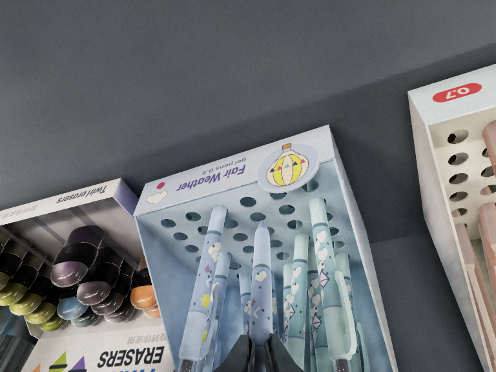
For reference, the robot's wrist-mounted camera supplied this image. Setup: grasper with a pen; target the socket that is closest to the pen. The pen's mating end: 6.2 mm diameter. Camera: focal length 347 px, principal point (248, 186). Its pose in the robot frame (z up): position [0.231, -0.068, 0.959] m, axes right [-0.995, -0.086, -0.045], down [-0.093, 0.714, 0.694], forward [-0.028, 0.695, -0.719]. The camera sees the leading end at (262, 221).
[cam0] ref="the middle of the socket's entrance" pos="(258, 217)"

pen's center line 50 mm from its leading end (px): (261, 270)
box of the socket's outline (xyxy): [249, 212, 266, 222]
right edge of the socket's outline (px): (266, 217)
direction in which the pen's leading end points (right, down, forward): [0.05, -0.48, 0.88]
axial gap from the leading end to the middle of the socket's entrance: 6 mm
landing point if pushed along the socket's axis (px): (262, 215)
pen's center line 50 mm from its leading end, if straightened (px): (261, 285)

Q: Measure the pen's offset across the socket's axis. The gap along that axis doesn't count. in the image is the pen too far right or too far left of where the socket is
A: too far right

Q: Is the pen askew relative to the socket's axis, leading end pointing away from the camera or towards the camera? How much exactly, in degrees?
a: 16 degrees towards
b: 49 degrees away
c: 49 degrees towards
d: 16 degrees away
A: d

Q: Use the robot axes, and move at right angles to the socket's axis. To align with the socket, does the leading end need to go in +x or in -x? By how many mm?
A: +x, 3 mm

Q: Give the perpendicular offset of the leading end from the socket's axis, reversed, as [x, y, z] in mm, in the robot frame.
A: [2.9, 2.9, 0.0]

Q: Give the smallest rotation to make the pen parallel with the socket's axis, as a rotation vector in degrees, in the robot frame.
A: [-15, -1, 0]

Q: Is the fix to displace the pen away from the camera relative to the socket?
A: Yes

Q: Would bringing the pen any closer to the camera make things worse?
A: Yes
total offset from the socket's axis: 4 mm
